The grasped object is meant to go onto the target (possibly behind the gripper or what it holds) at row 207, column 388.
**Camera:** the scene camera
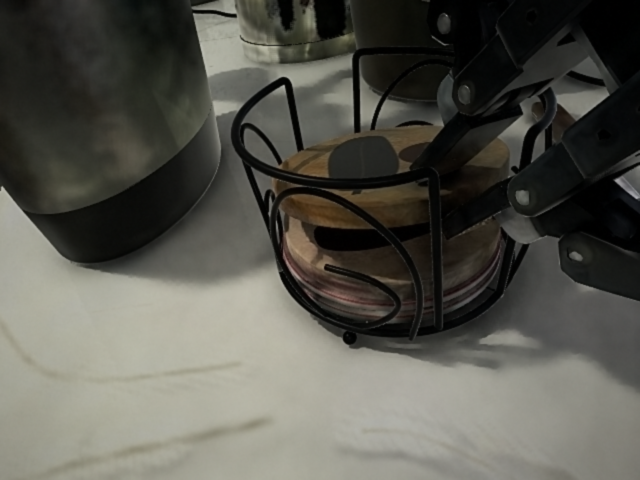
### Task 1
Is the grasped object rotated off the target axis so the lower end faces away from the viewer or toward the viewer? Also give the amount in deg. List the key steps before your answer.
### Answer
If it were straight, the grasped object would be seen about 59° from end-on
It's seen about 70° from end-on
Its back end leans 70 - 59 = 11° away from the viewer, so its lower end points toward the viewer
Answer: Toward, 11°

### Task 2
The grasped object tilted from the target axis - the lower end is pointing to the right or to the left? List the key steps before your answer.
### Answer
Lower end at (387, 178)
10 mm back along its center line: (385, 156)
If it were straight, that would be at (386, 157)
The difference has a component of 1.4 px to the left
At about 2.34 px/mm, that's 1.4 / 2.34 = 0.6 mm
Its back end leans asin(0.6 / 10) = 3° that way, so its lower end points to the right
Answer: Right

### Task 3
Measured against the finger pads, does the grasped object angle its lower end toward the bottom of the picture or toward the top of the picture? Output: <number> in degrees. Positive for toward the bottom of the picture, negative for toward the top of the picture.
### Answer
49
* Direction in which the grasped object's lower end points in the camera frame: [0.16, 0.88, 0.45]
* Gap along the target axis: 15.8 mm
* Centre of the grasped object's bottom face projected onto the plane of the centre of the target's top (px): (388, 207)
